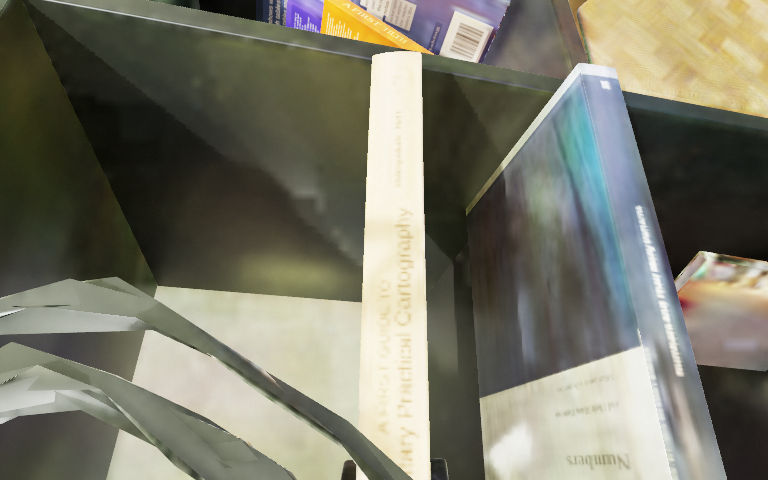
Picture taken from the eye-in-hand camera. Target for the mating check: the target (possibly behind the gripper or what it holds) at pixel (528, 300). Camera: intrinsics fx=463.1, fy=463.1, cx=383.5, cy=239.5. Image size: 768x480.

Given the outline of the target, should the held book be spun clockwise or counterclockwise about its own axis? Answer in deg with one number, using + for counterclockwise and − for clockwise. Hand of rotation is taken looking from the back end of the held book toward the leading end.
1
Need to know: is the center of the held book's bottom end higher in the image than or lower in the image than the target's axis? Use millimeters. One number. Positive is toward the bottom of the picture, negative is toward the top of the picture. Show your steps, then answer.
Leading end at (425, 311), target at (528, 300)
Gap along the axis ≈ 70.6 mm
Pushed straight on, it lands at (534, 319)
Its miss has a component of 19.0 px toward the bottom of the picture
Scale that way ≈ 1.59 px/mm
Offset = 19.0 / 1.59 = 11.9 mm
Answer: 11.9
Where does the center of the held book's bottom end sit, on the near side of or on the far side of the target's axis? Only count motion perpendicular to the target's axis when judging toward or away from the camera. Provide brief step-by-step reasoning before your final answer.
Leading end at (425, 311), target at (528, 300)
Gap along the axis ≈ 70.6 mm
Pushed straight on, it lands at (534, 319)
Its miss has a component of 6.5 px to the near side
Scale that way ≈ 0.81 px/mm
Offset = 6.5 / 0.81 = 8.0 mm
Answer: Near side
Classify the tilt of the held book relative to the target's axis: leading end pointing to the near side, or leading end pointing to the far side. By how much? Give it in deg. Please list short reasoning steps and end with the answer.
If it were straight, the held book would be seen about 73° from end-on
It's seen about 89° from end-on
Its back end leans 89 - 73 = 16° to the far side, so its leading end points to the near side
Answer: 16° to the near side
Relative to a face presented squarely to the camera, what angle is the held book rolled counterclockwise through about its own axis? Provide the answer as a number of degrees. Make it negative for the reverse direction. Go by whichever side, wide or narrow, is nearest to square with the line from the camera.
16
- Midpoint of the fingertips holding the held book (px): (395, 479)
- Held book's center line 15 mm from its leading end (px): (400, 311)
